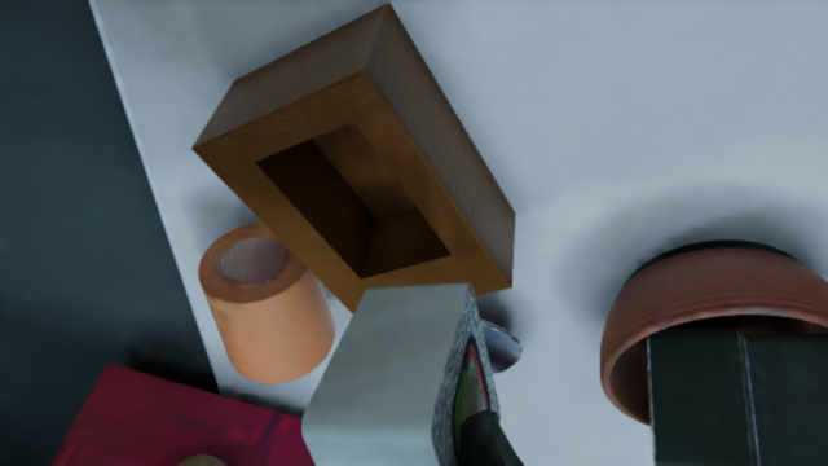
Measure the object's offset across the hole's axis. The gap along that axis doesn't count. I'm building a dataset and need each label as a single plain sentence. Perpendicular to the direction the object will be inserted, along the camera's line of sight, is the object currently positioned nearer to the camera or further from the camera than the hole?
It is positioned further from the camera.

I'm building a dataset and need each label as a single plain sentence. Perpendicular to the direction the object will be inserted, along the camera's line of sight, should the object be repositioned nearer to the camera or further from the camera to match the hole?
It should be repositioned nearer to the camera.

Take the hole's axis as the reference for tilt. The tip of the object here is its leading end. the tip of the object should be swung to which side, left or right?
left

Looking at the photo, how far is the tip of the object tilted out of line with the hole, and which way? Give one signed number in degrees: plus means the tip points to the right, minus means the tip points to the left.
7°

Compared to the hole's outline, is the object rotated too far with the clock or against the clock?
with

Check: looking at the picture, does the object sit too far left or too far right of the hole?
Too far right

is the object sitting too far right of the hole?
yes

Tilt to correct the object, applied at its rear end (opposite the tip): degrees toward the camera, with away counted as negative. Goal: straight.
-13°

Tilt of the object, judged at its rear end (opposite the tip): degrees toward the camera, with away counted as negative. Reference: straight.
13°

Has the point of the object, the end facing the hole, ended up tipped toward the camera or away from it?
Away from it
